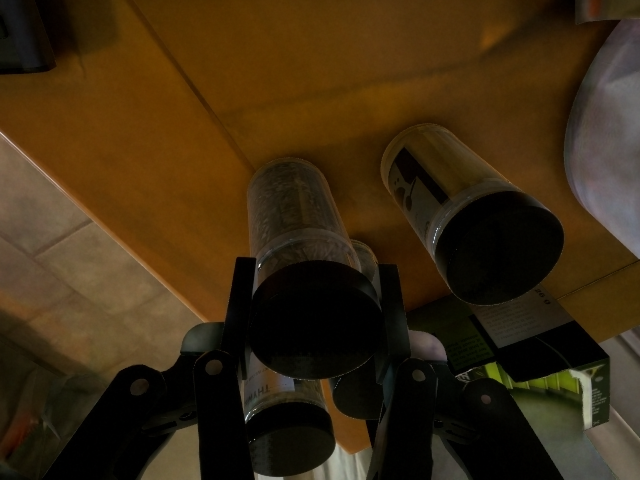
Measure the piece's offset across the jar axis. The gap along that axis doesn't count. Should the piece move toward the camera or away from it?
away
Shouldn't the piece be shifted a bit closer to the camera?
No
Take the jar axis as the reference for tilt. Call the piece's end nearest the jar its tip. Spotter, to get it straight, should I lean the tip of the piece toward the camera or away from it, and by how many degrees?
Toward the camera, 2°
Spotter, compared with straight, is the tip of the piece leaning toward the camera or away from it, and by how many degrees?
Away from the camera, 2°
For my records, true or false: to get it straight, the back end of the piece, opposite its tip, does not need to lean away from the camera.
False
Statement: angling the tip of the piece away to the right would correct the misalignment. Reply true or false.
false
